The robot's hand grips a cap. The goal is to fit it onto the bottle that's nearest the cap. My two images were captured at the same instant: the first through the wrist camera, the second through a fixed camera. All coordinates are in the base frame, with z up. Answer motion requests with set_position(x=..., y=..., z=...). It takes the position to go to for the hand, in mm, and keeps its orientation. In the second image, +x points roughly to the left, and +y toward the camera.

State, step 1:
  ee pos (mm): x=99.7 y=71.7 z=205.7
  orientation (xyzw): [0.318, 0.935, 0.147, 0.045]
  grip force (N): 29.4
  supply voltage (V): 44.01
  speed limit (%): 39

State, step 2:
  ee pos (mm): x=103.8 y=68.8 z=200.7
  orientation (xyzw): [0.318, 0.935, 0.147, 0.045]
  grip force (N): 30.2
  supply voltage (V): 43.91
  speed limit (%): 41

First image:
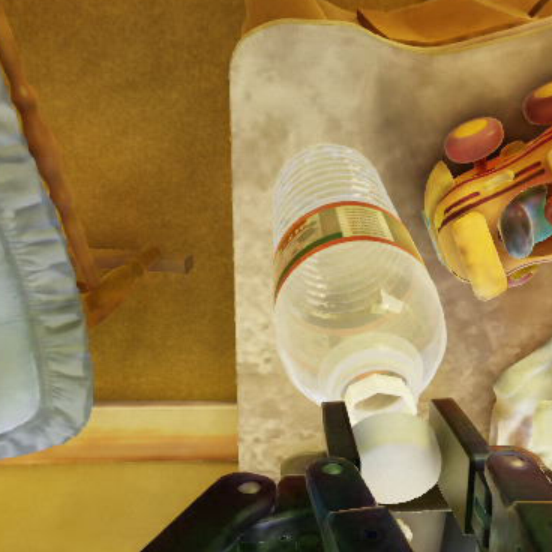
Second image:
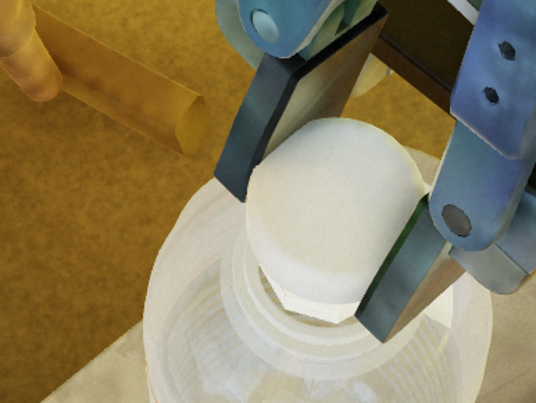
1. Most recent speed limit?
41%
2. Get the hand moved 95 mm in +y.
set_position(x=103.8, y=163.8, z=200.7)
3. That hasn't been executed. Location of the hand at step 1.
x=99.7 y=71.7 z=205.7
